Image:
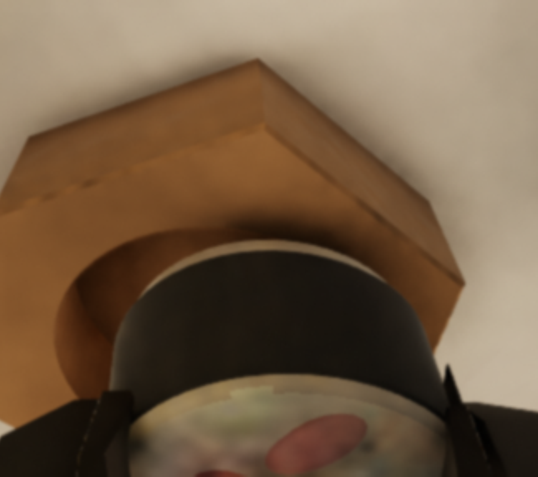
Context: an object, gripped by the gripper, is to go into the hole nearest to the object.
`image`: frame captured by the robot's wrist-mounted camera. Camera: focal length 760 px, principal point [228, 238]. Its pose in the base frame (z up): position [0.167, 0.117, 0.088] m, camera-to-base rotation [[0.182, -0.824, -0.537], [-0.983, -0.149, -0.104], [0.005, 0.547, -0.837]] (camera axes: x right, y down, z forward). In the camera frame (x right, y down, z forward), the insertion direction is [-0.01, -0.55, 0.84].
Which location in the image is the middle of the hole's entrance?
[212, 355]
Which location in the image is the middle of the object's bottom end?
[265, 338]
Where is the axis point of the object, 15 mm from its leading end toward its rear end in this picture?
[274, 443]
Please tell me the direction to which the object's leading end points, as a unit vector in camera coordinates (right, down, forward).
[-0.02, -0.60, 0.80]
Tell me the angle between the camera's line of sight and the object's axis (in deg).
45°
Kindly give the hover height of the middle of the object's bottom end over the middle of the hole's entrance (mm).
2 mm
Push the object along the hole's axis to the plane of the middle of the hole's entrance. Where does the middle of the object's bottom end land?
[265, 329]
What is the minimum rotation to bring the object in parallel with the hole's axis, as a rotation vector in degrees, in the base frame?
[-1, 4, 0]
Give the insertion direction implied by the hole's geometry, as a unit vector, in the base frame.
[0.00, 0.00, -1.00]
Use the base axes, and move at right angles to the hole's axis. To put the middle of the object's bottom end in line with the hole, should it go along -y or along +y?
+y
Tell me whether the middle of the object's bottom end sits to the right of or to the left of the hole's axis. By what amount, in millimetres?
Right, 6 mm
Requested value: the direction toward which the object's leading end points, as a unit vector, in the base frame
[0.06, 0.02, -1.00]
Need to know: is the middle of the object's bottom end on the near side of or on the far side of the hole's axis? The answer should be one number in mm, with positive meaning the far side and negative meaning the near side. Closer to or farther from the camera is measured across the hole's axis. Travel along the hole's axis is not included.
-4
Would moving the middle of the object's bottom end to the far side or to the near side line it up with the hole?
Far side
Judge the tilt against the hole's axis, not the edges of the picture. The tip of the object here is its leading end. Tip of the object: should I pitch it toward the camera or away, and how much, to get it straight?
Away, 4°
